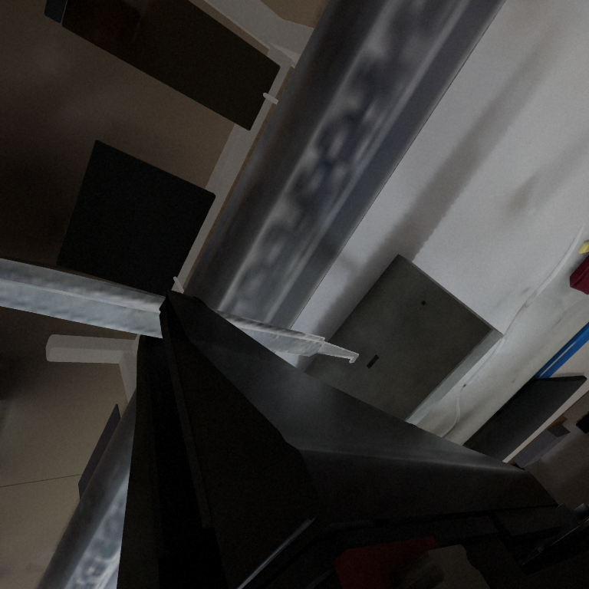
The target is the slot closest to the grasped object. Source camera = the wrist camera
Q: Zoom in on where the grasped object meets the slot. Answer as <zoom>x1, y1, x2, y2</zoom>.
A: <zoom>290, 310, 390, 410</zoom>
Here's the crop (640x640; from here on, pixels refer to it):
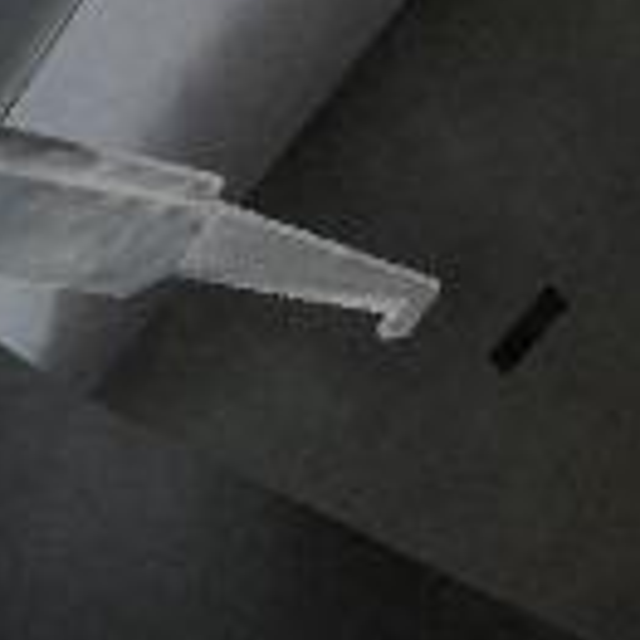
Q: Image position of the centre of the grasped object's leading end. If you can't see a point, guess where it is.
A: (423, 309)
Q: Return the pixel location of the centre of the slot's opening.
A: (527, 330)
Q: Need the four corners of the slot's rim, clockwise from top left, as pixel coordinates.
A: (549, 283), (568, 304), (505, 377), (487, 355)
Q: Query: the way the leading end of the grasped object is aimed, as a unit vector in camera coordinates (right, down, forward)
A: [0.63, 0.22, 0.74]
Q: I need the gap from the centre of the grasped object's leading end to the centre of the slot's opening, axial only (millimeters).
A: 10.8
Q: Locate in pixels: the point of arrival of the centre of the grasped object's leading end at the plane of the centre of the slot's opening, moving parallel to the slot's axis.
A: (495, 323)
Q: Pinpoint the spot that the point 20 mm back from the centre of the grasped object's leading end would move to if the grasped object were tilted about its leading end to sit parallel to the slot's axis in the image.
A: (273, 281)
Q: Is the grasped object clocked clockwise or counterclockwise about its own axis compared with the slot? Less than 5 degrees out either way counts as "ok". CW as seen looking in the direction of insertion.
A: ok
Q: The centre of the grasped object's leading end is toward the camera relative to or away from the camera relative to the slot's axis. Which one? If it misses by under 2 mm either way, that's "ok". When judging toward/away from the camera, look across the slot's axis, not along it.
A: away
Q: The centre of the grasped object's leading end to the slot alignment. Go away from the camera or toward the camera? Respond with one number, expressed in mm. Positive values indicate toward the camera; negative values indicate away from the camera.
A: +3.1
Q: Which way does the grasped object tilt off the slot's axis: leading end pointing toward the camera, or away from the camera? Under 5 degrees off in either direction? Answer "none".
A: none
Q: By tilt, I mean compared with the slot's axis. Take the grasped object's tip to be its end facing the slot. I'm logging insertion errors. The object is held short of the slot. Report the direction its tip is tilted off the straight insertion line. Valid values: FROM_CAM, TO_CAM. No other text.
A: FROM_CAM
